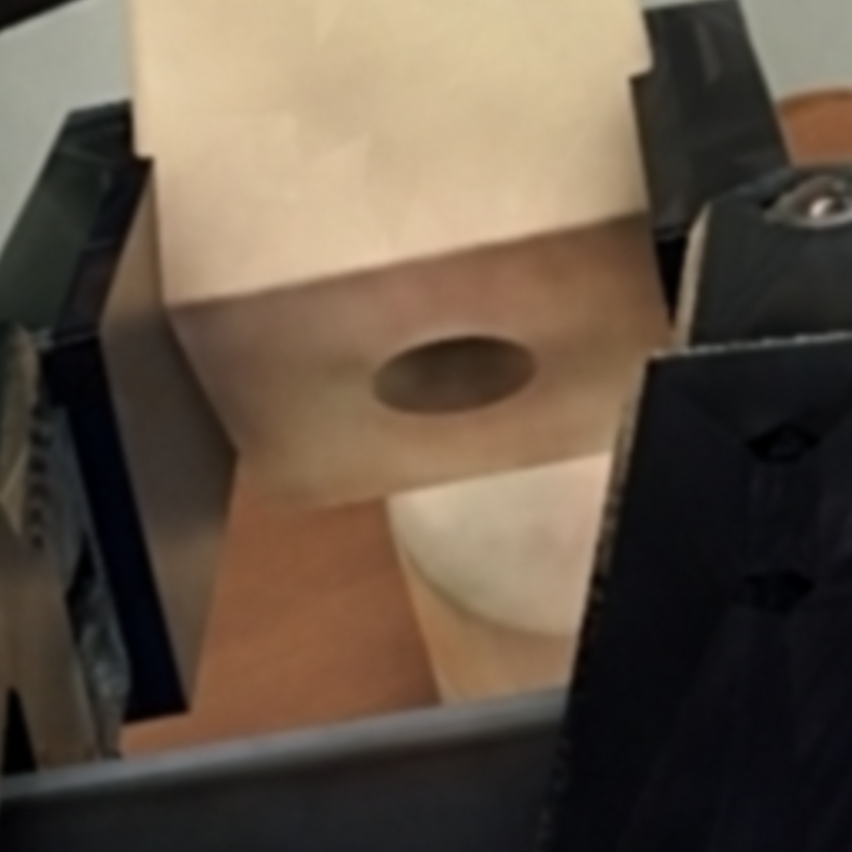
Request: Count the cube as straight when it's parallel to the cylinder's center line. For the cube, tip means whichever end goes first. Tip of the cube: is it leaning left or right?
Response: Right.
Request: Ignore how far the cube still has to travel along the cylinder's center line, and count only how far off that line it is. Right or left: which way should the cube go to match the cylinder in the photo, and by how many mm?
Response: Right, 5 mm
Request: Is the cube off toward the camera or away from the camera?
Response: toward the camera
